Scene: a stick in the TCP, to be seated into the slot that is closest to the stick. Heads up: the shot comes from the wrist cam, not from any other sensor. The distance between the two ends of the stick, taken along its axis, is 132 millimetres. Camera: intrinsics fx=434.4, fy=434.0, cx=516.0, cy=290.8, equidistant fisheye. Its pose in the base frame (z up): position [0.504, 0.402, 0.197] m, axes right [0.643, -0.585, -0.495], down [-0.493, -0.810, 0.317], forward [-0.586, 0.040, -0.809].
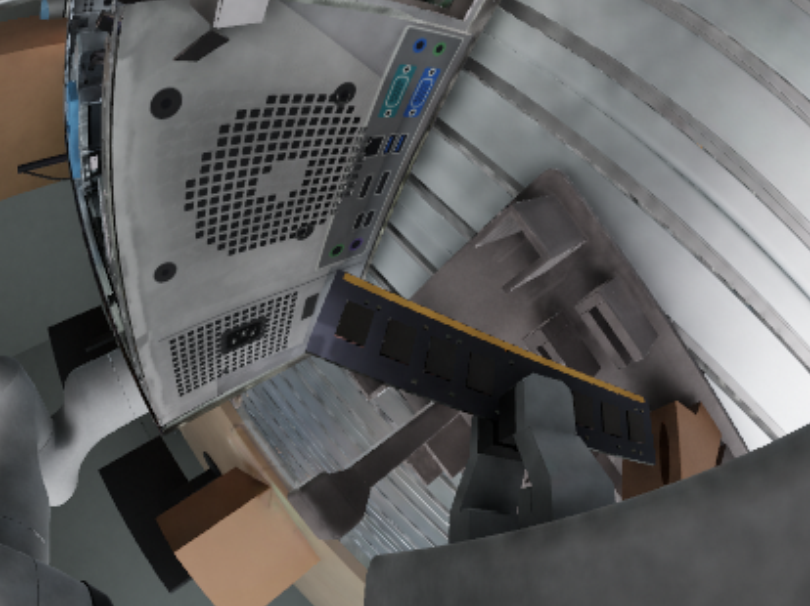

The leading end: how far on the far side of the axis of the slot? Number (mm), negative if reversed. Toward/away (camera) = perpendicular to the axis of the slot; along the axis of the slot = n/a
-0.8
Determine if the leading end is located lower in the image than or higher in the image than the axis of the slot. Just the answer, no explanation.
higher
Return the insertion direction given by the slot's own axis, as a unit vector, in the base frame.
[0.00, -0.87, -0.49]
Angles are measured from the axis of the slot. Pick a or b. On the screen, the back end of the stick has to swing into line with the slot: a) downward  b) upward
b
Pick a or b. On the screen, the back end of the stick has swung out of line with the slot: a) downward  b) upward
a
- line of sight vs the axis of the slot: 41°
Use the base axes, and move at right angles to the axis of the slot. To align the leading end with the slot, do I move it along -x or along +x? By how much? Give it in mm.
-x, 3.6 mm
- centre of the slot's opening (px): (664, 451)
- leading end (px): (650, 431)
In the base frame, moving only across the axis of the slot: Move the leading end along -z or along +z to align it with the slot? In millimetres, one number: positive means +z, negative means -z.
2.3
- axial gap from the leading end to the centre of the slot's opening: 15.4 mm
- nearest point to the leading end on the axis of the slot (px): (643, 439)
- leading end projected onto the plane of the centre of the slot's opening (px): (671, 443)
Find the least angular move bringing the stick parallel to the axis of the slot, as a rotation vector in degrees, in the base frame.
[-8, 3, -6]
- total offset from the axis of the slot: 4.5 mm
